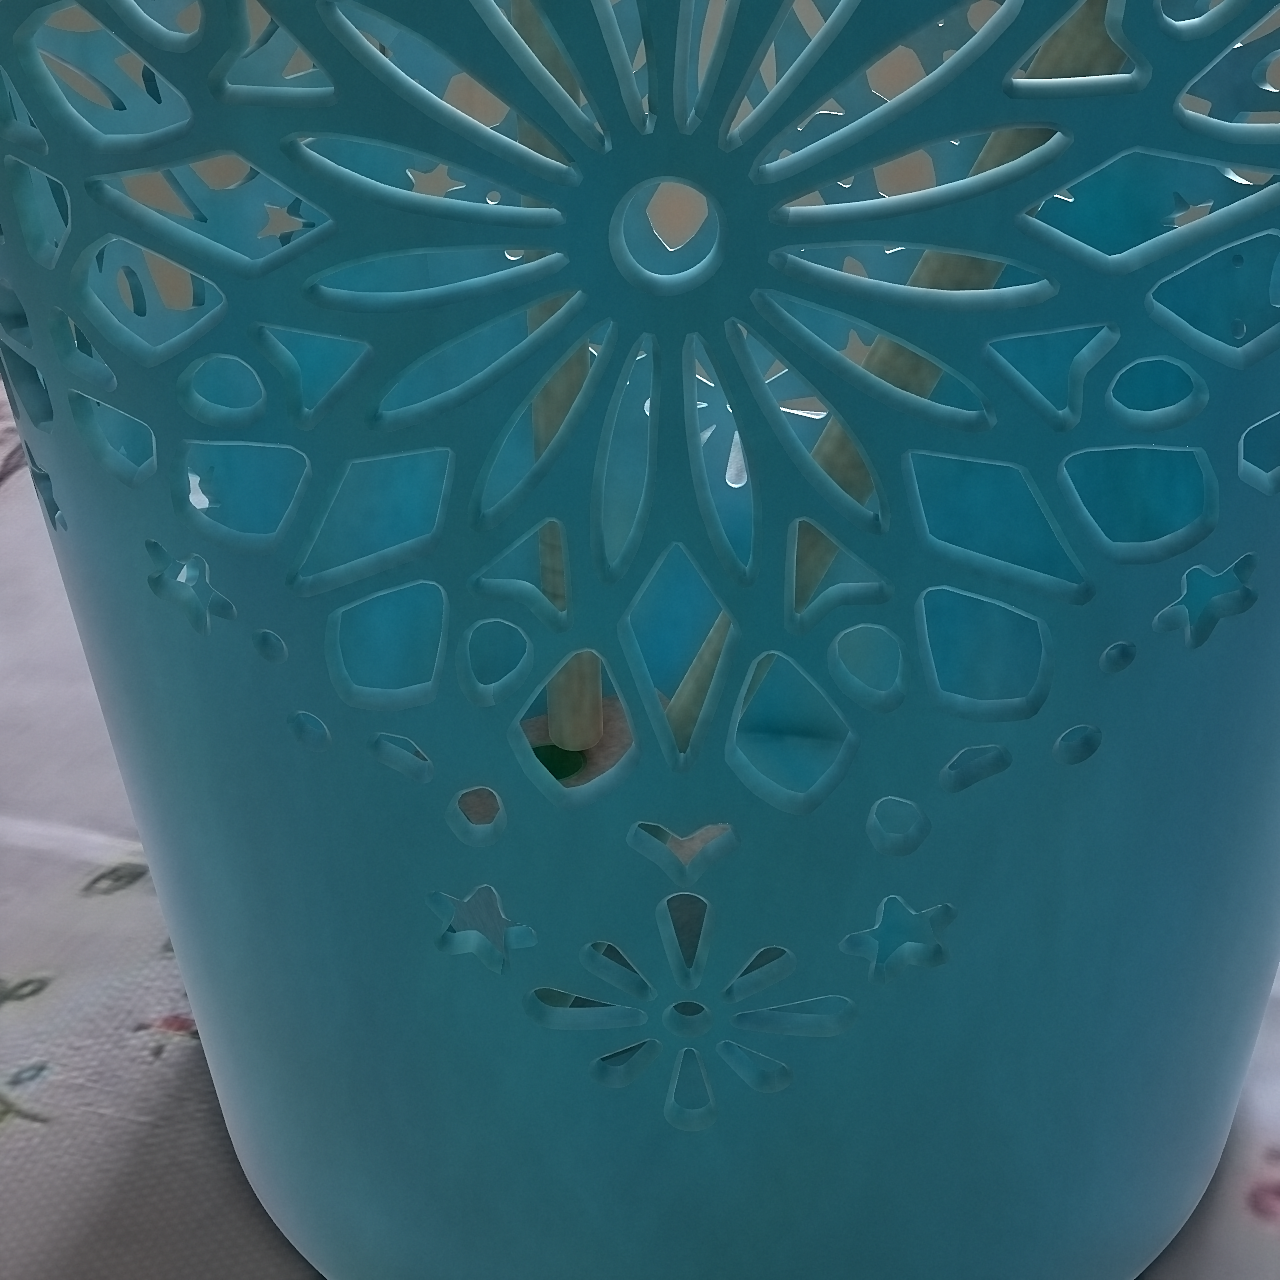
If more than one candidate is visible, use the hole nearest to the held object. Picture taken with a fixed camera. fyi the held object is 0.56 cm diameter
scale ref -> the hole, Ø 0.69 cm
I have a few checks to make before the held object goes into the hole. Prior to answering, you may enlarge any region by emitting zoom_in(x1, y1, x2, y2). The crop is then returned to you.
zoom_in(480, 620, 670, 810)
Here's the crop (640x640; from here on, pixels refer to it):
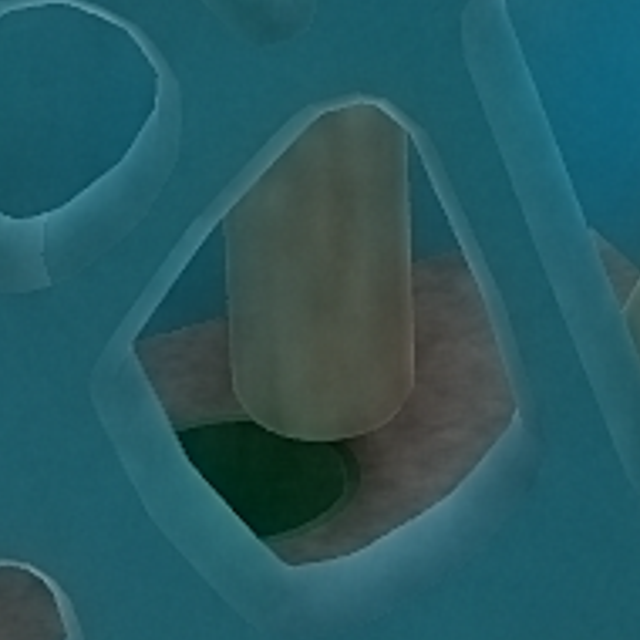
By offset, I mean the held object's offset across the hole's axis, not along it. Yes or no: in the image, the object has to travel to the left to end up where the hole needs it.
Yes
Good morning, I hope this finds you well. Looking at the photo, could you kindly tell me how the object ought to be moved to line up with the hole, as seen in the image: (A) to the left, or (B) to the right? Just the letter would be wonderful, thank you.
A
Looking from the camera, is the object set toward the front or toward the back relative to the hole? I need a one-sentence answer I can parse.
It is set toward the back.
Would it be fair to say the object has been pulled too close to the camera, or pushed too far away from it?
pushed
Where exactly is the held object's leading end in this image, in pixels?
[324, 406]
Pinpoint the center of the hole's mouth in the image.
[234, 480]
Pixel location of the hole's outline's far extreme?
[231, 421]
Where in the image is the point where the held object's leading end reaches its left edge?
[233, 411]
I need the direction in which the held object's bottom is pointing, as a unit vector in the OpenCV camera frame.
[0.02, 0.87, 0.48]
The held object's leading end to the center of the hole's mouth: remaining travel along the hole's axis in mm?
1 mm
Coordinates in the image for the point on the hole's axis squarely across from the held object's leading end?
[231, 444]
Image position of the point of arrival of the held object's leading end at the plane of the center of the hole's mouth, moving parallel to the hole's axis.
[326, 442]
